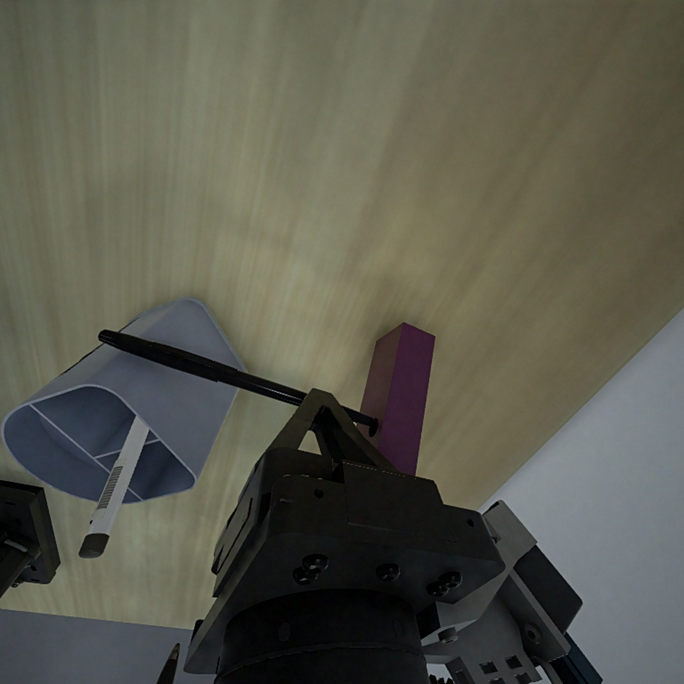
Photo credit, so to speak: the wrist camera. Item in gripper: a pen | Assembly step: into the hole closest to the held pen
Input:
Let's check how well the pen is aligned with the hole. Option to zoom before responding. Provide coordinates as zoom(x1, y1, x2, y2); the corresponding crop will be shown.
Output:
zoom(330, 380, 430, 480)
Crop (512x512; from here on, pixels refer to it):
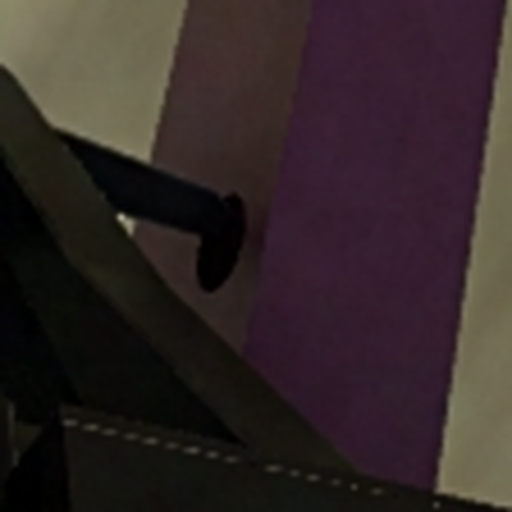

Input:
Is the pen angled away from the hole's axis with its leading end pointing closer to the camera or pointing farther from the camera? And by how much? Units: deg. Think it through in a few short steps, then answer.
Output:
Leading end at (221, 217)
10 mm back along its center line: (145, 192)
If it were straight, that would be at (146, 190)
The difference has a component of 0.0 px farther from the camera
At about 3.12 px/mm, that's 0.0 / 3.12 = 0.0 mm
Its rear end leans asin(0.0 / 10) = 0° that way
Final answer: 0 degrees

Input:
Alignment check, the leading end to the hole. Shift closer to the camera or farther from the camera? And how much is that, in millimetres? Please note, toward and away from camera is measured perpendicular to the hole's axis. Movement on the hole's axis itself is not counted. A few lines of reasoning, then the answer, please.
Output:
Leading end at (221, 217), hole at (220, 242)
Gap along the axis ≈ 1.5 mm
Pushed straight in, it lands at (232, 221)
Its miss has a component of 5.4 px closer to the camera
Scale that way ≈ 3.54 px/mm
Offset = 5.4 / 3.54 = 1.5 mm
Final answer: 1.5 mm farther

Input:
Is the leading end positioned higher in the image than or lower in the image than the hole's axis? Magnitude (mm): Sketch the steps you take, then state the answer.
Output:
Leading end at (221, 217), hole at (220, 242)
Gap along the axis ≈ 1.5 mm
Pushed straight in, it lands at (232, 221)
Its miss has a component of 24.3 px up in the image
Scale that way ≈ 8.65 px/mm
Offset = 24.3 / 8.65 = 2.8 mm
Final answer: 2.8 mm higher

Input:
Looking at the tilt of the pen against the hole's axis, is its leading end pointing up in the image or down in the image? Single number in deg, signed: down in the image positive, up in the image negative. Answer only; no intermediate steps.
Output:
-1

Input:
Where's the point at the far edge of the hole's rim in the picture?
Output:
(201, 235)

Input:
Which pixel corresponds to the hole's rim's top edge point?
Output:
(235, 193)

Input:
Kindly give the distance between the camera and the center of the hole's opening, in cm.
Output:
19.0 cm

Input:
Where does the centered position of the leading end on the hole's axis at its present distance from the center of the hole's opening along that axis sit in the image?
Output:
(209, 238)
